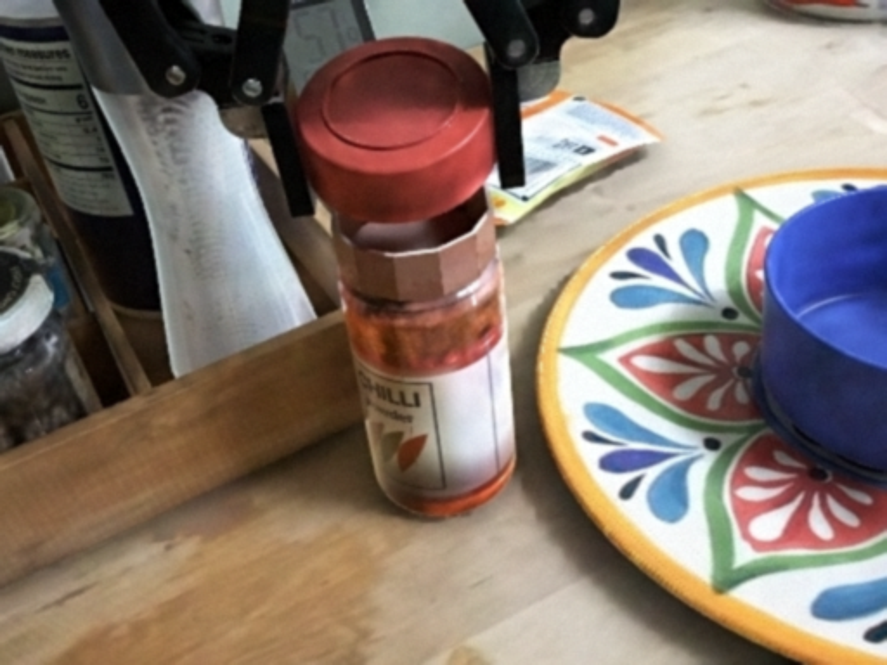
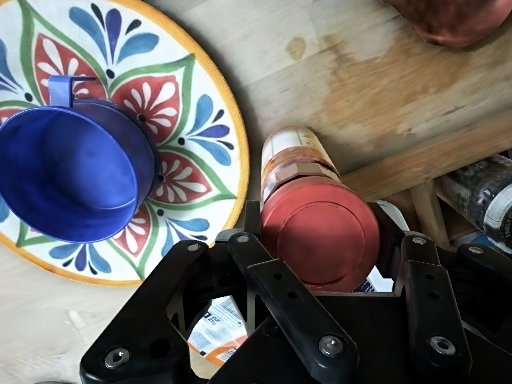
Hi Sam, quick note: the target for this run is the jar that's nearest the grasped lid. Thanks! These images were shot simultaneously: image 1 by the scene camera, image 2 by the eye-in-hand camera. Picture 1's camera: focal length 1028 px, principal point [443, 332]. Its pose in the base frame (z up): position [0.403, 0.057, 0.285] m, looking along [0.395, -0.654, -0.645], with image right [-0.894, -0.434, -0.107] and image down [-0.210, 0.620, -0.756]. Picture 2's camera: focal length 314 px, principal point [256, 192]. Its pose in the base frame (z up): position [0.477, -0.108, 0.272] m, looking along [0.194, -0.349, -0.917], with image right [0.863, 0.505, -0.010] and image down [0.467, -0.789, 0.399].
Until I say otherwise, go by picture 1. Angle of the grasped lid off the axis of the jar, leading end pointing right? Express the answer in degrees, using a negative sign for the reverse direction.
2
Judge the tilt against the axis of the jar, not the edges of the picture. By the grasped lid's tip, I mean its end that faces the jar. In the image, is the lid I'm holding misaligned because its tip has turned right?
Yes
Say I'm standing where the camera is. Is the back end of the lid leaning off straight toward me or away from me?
Toward
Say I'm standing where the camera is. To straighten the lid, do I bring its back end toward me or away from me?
Away
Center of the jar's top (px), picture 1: [410, 206]
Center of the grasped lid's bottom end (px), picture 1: [401, 151]
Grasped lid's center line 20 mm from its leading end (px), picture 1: [391, 98]
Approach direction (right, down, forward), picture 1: [0.11, 0.76, 0.65]
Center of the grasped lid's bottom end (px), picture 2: [312, 231]
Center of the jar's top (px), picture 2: [307, 213]
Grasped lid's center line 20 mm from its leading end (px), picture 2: [321, 244]
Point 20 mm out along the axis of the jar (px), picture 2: [312, 231]
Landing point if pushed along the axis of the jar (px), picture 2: [307, 214]
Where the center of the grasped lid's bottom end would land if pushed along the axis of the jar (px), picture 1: [410, 205]
